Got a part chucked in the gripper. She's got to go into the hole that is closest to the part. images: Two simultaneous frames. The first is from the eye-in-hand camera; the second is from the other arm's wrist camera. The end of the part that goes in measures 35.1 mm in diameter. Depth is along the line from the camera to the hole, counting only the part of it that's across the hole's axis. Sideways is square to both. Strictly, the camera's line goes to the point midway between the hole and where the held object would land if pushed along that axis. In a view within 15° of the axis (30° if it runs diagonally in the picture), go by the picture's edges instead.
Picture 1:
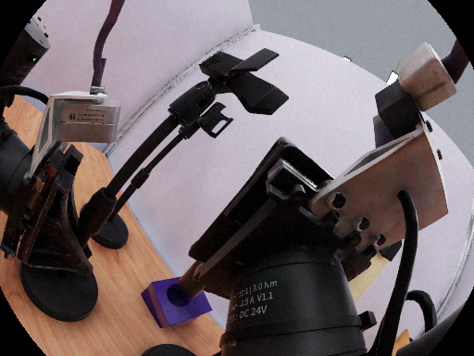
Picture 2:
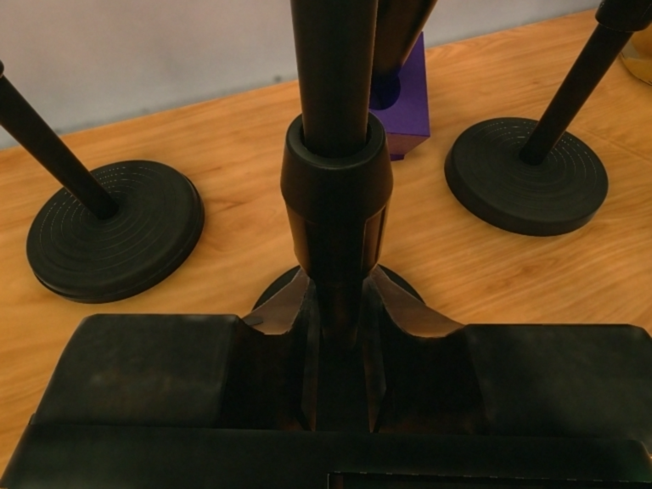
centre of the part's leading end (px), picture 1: [184, 290]
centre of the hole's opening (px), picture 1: [179, 295]
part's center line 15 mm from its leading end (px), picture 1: [188, 286]
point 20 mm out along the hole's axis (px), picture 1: [183, 292]
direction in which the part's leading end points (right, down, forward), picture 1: [-0.57, 0.76, 0.31]
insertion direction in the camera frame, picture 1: [-0.57, 0.70, 0.44]
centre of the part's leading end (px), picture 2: [374, 62]
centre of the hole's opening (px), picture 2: [374, 82]
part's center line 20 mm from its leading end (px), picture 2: [384, 37]
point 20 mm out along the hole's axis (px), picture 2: [387, 64]
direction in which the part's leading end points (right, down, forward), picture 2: [-0.15, 0.18, 0.97]
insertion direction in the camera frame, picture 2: [-0.27, 0.09, 0.96]
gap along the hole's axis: 0.87 cm
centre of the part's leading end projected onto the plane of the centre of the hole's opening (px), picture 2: [369, 70]
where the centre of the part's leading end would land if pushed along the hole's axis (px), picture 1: [182, 291]
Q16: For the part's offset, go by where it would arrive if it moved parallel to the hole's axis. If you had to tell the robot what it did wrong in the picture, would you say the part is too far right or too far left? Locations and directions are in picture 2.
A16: I'd say it's too far left.
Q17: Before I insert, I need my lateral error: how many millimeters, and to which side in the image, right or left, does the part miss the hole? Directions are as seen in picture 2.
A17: 7.8 mm, left
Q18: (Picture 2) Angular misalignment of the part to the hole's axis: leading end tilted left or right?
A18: right
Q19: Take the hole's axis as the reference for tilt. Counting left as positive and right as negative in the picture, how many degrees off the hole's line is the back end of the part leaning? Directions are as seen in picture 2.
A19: 8.6°
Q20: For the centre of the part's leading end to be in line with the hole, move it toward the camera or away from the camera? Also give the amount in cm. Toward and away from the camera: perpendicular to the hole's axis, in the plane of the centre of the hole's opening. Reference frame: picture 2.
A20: toward, 0.46 cm
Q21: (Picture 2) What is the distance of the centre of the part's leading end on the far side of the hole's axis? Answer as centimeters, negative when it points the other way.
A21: 0.46
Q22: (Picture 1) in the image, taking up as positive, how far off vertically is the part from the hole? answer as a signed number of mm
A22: +7.5 mm
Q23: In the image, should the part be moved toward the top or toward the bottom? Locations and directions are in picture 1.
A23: Bottom
